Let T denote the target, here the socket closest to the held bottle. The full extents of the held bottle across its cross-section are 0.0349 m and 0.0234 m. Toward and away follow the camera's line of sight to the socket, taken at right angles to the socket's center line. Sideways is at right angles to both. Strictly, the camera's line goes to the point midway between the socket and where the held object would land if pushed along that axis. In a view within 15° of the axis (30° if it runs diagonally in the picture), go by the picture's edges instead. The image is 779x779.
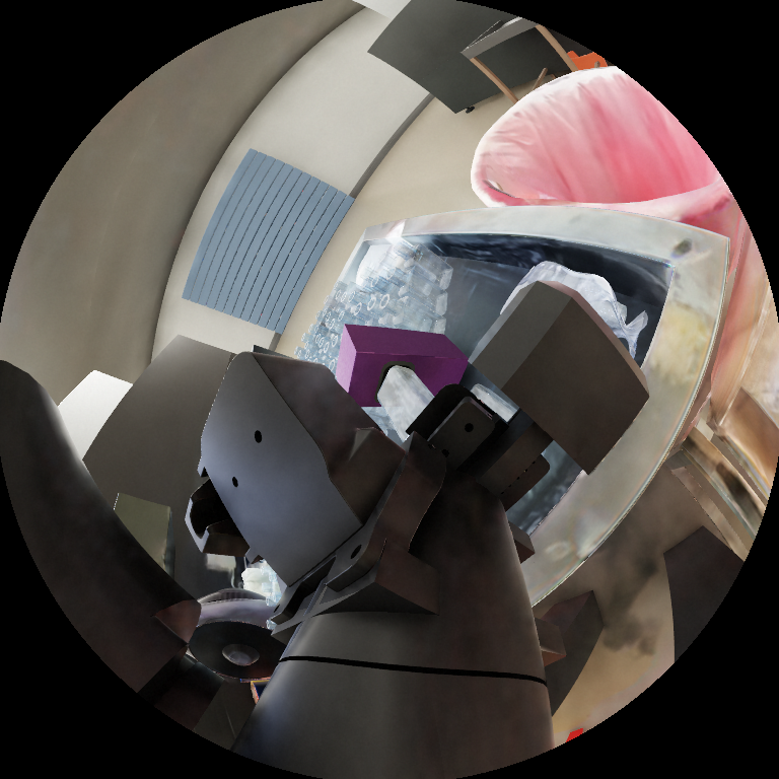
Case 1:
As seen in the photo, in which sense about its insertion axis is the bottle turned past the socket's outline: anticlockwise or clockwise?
clockwise

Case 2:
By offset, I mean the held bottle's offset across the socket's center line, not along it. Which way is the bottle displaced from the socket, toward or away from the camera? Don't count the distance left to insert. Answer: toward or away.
toward

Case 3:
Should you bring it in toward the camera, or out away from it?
Out away from it

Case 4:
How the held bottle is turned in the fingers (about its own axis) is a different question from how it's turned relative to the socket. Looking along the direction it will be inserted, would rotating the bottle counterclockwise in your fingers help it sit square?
No

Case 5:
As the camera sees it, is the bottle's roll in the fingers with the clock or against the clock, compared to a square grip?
against the clock

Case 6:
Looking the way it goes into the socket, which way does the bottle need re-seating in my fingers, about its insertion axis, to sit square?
Clockwise

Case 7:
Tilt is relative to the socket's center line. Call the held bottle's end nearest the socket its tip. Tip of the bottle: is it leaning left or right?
Left.

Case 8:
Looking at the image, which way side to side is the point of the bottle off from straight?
Left
